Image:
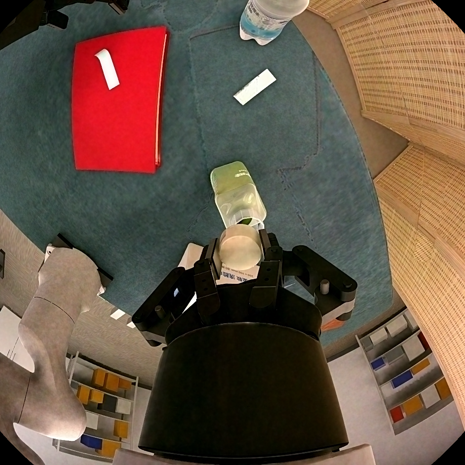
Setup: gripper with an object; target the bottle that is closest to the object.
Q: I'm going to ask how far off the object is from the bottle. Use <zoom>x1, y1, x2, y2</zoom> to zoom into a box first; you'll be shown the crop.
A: <zoom>190, 190, 290, 290</zoom>
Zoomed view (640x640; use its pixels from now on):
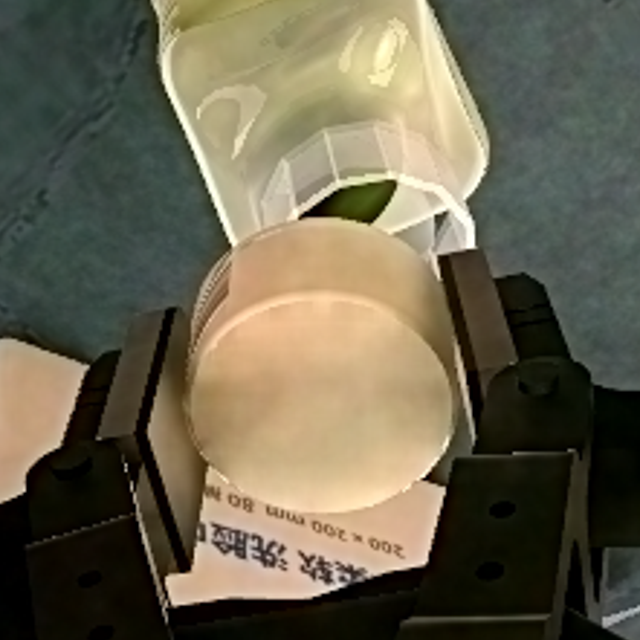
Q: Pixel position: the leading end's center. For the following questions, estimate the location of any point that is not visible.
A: (322, 333)
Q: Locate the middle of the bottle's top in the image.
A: (374, 262)
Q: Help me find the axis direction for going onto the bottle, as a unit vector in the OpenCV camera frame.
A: [-0.09, -0.57, 0.82]
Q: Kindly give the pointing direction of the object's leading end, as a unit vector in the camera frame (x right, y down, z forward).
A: [0.04, -0.49, 0.87]
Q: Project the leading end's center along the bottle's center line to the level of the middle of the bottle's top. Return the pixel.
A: (312, 280)
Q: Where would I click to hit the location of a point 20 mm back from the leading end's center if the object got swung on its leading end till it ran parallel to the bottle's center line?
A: (339, 422)
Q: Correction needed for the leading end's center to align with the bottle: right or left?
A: Right
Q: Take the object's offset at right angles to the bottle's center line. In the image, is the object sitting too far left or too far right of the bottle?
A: Left
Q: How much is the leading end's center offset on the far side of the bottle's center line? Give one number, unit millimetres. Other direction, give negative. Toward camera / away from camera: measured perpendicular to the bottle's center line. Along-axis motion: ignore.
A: +0.7
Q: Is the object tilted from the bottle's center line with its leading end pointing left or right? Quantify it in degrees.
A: Right, 6°
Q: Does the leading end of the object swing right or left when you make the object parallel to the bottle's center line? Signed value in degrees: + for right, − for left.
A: -6
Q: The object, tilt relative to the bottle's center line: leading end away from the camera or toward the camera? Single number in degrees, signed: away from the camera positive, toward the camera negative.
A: +7
